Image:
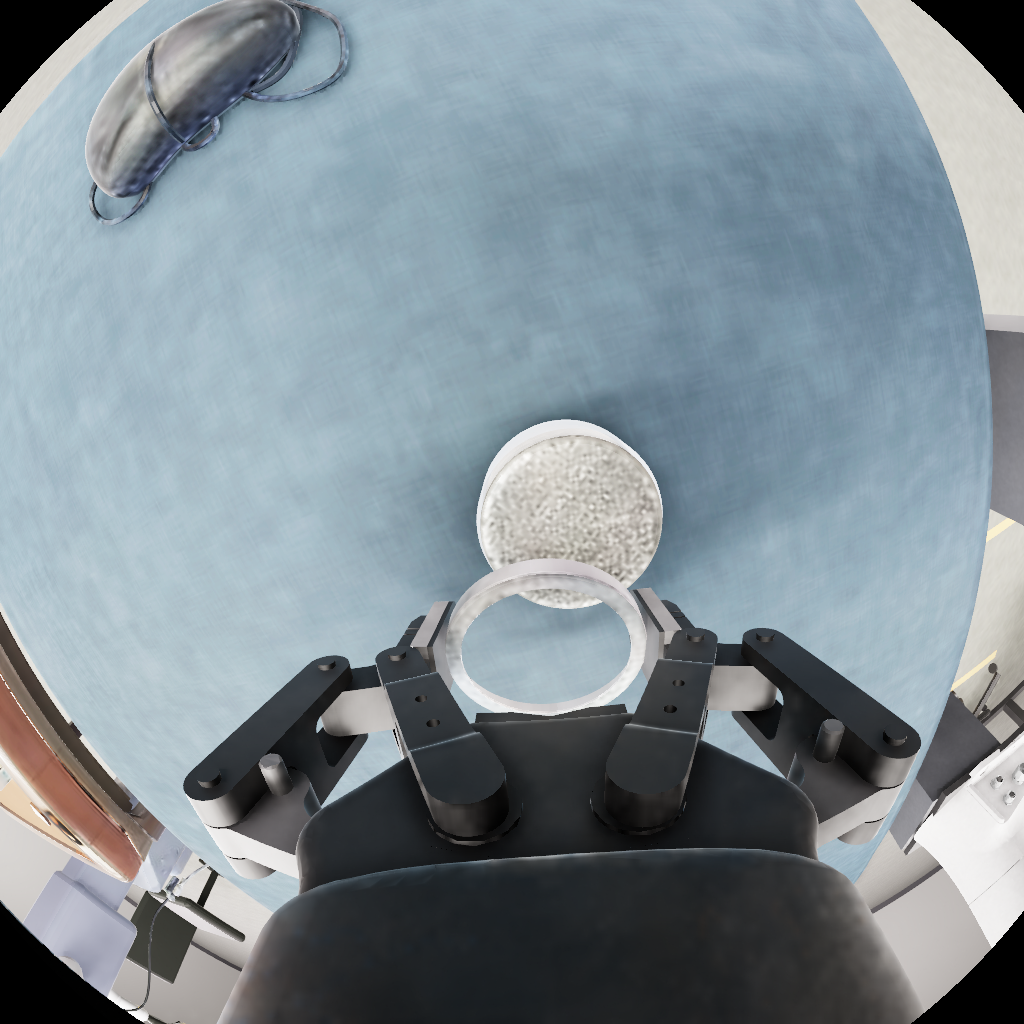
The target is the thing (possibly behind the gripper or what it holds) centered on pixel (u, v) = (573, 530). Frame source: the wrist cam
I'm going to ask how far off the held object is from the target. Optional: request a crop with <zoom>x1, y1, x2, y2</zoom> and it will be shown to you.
<zoom>320, 350, 830, 860</zoom>
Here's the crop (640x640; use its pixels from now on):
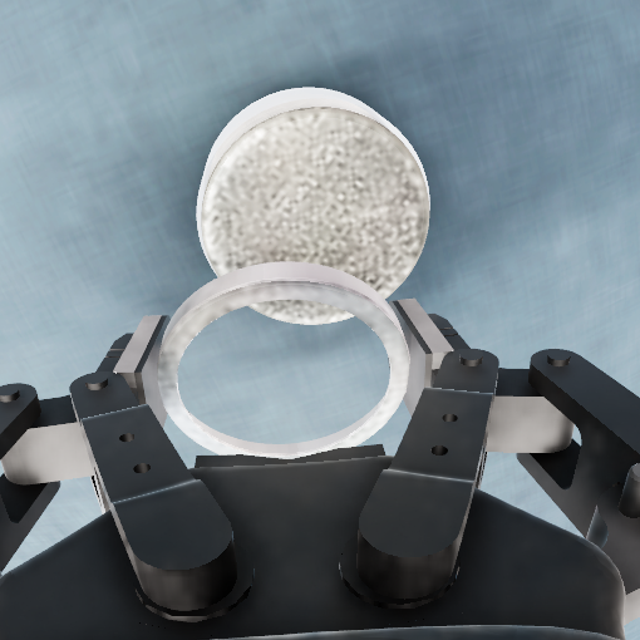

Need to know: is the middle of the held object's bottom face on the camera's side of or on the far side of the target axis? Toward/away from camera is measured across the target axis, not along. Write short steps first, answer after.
Leading end at (283, 366), target at (318, 225)
Gap along the axis ≈ 6.6 mm
Pushed straight on, it lands at (281, 352)
Its miss has a component of 118.0 px away from the camera
Scale that way ≈ 3.51 px/mm
Offset = 118.0 / 3.51 = 33.6 mm
Final answer: far side

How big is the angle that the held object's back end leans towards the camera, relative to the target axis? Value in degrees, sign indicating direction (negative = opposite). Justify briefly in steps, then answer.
If it were straight, the held object would be seen about 36° from end-on
It's seen about 41° from end-on
Its back end leans 41 - 36 = 5° away from the camera, so its leading end points towards the camera
Final answer: -5

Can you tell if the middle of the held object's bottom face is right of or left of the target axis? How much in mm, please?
left, 14.5 mm

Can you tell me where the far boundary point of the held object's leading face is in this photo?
(299, 444)

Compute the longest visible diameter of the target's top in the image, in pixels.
233 px

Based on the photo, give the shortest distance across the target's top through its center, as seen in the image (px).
215 px

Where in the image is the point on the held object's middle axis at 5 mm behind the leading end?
(284, 379)

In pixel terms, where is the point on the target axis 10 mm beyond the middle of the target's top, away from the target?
(323, 242)

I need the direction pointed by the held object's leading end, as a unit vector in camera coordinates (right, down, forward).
[0.02, -0.41, 0.91]
